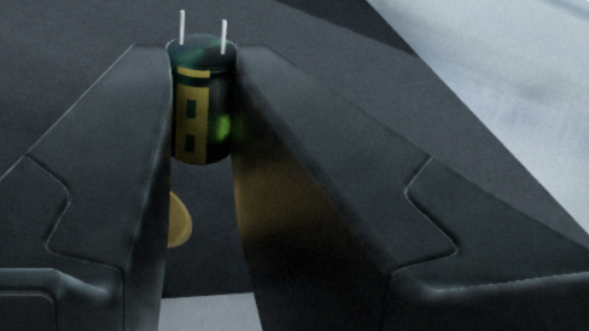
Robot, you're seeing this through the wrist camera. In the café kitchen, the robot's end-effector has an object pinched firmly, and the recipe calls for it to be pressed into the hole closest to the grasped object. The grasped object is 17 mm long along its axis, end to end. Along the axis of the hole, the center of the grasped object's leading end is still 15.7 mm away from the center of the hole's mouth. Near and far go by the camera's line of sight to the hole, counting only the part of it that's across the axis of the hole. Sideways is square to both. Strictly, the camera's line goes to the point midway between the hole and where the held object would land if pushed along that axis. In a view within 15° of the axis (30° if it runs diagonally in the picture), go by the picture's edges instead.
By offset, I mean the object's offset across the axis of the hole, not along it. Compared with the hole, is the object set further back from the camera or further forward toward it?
Further forward
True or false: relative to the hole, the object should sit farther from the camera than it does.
True
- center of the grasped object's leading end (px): [197, 147]
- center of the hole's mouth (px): [147, 210]
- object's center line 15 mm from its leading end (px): [202, 34]
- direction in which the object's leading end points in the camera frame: [0.00, 0.89, 0.45]
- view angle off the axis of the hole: 53°
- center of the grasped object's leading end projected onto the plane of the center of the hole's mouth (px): [143, 238]
